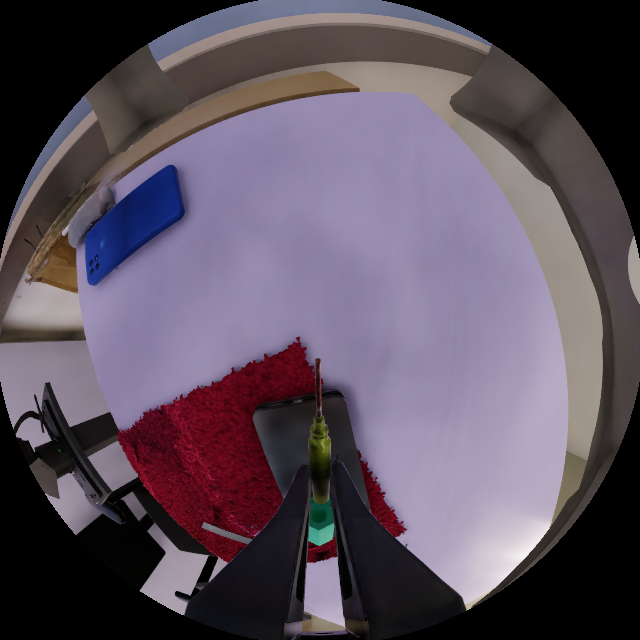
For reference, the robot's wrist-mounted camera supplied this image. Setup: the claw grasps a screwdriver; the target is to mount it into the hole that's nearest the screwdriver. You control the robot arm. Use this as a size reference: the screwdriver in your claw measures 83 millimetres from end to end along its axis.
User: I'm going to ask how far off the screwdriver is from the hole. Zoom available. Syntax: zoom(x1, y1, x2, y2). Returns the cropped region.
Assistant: zoom(280, 450, 380, 550)
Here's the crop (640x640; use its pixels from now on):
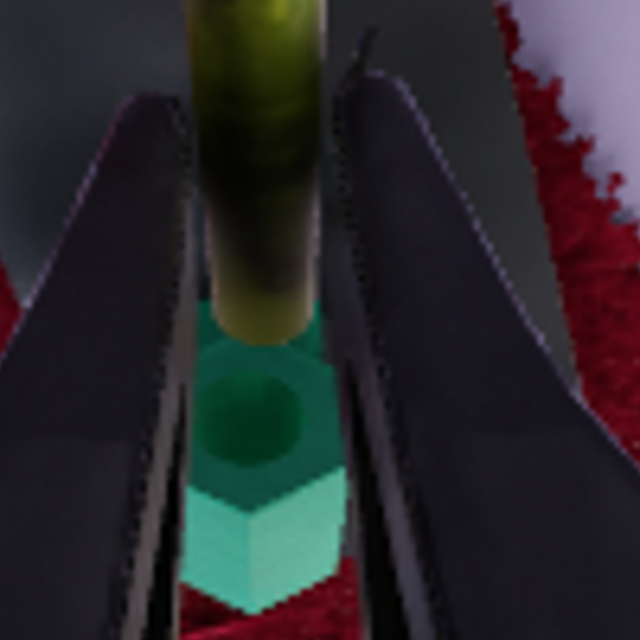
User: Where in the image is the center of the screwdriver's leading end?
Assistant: (264, 309)
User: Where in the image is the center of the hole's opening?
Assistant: (247, 419)
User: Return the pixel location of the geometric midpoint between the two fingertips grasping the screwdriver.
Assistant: (260, 135)
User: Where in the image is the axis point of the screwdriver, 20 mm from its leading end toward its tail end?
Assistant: (260, 184)
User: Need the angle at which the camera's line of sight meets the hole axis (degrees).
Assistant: 21
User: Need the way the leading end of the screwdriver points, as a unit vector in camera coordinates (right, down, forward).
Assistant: [0.02, 0.96, 0.27]
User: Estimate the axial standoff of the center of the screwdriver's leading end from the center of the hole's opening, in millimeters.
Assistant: 21.6
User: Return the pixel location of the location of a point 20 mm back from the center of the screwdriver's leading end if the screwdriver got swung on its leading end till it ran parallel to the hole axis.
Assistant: (263, 198)
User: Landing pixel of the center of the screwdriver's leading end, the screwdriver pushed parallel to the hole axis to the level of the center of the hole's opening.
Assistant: (264, 399)
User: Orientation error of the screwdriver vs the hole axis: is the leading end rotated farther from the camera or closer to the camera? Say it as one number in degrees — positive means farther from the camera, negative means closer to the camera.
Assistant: -4
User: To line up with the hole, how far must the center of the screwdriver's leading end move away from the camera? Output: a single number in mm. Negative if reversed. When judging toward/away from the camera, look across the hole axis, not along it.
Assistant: -2.2
